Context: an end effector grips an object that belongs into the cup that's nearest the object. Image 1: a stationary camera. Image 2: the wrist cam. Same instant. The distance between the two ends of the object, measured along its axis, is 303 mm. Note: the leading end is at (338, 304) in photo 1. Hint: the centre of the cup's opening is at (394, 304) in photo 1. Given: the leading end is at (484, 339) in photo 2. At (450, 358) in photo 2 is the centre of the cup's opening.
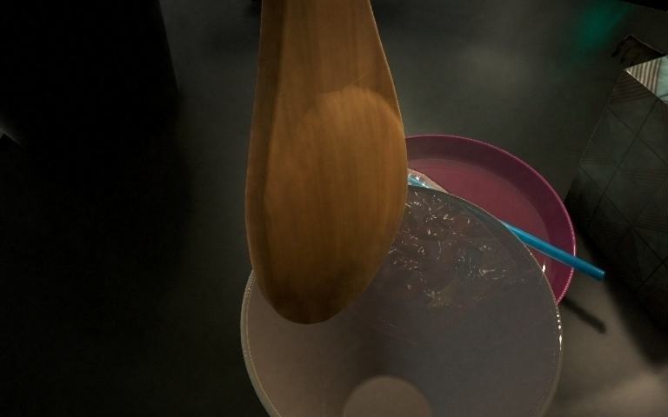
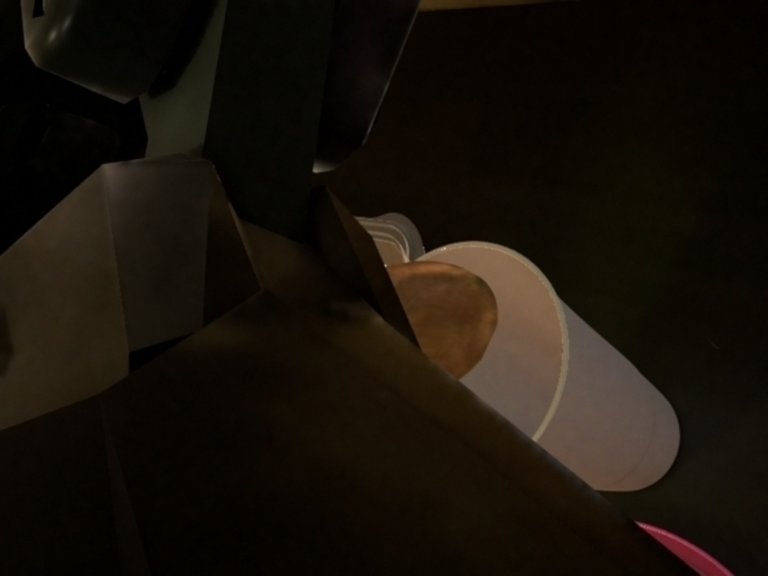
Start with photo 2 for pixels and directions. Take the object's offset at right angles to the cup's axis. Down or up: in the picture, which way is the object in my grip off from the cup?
up
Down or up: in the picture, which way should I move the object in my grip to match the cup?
down
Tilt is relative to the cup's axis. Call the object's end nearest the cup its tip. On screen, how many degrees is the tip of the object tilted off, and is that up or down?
8°, up
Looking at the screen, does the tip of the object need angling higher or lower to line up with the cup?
Lower
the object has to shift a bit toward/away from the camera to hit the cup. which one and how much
away, 12.3 mm
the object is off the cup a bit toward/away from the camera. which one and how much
toward, 12.3 mm
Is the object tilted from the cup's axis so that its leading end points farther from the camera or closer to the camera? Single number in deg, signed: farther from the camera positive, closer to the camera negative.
9
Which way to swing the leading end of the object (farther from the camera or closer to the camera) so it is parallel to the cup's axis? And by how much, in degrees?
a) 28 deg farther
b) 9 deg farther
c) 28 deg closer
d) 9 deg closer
d
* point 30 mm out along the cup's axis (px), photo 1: (397, 256)
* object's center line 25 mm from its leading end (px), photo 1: (331, 249)
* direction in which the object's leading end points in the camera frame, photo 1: [0.09, 0.75, 0.66]
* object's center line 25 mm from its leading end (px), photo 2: (452, 334)
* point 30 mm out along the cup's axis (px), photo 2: (405, 339)
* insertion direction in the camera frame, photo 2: [0.61, 0.30, 0.74]
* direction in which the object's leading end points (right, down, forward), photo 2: [0.55, 0.11, 0.83]
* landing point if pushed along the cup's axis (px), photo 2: (487, 340)
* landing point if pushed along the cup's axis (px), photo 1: (339, 307)
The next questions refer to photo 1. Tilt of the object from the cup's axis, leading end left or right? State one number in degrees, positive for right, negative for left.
1
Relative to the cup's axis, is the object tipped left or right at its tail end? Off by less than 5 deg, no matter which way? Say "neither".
neither
